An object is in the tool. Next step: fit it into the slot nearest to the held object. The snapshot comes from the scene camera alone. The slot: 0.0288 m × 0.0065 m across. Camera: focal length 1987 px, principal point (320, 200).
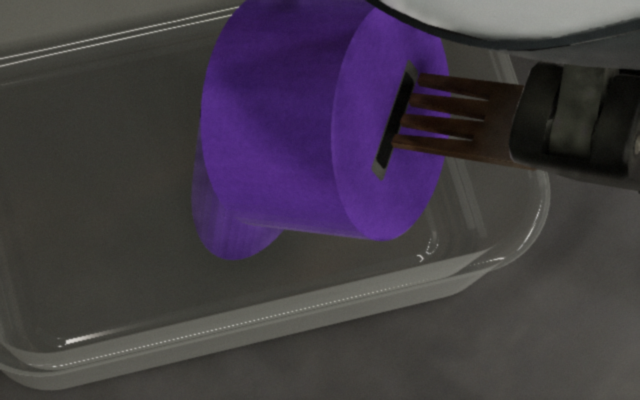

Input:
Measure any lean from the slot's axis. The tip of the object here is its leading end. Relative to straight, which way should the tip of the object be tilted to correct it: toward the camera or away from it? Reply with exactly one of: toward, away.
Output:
away
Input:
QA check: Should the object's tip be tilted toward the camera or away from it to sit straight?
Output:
The tip should be tilted 3° away from the camera.
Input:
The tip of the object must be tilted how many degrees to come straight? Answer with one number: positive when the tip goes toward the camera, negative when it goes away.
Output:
-3°
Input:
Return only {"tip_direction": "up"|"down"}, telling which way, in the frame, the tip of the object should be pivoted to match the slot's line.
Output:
{"tip_direction": "down"}
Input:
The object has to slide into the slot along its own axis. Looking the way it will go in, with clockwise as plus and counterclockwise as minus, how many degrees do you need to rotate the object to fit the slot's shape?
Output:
-7°
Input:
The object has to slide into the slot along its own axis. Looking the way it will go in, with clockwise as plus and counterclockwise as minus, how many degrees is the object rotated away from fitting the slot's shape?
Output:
+7°
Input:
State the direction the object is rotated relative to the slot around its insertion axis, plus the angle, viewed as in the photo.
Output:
clockwise, 7°
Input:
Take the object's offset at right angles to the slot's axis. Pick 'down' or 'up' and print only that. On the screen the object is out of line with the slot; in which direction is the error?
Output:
up
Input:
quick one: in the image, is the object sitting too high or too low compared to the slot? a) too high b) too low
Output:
a
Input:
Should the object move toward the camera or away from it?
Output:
away
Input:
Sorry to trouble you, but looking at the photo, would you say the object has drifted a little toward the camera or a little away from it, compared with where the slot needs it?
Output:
toward
